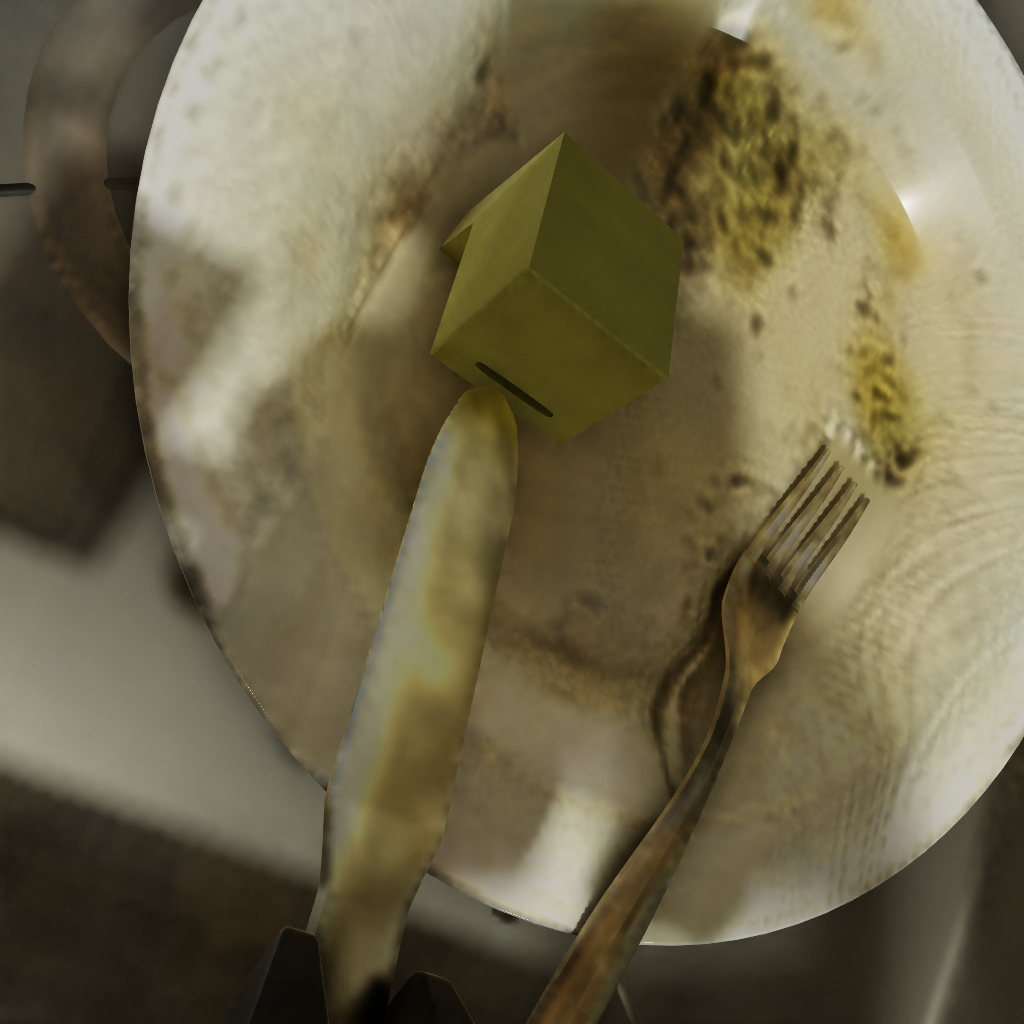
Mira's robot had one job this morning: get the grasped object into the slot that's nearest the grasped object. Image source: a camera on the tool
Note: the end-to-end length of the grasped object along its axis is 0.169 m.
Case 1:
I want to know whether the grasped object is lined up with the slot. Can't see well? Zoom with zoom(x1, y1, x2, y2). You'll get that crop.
zoom(270, 170, 860, 760)
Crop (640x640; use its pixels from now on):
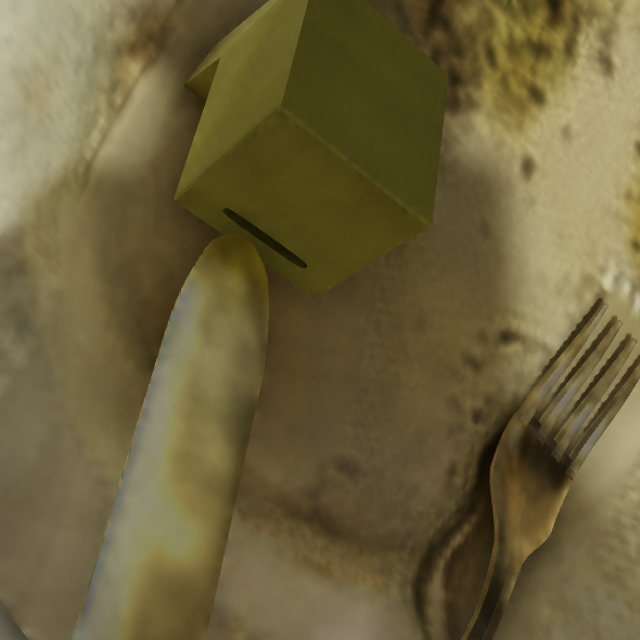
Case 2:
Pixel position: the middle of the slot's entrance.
(265, 238)
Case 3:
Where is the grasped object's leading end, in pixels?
(245, 240)
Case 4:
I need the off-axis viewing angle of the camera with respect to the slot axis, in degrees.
47°
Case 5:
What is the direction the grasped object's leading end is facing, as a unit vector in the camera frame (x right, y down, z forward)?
[0.18, -0.78, 0.59]
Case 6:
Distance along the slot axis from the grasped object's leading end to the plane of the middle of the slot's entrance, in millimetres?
7 mm
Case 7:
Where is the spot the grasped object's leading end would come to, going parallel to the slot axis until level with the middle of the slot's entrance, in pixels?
(253, 210)
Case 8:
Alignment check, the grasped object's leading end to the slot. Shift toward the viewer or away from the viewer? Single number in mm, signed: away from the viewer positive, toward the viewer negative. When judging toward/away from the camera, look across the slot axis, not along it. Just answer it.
6
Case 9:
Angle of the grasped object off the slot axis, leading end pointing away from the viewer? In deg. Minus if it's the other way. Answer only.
1
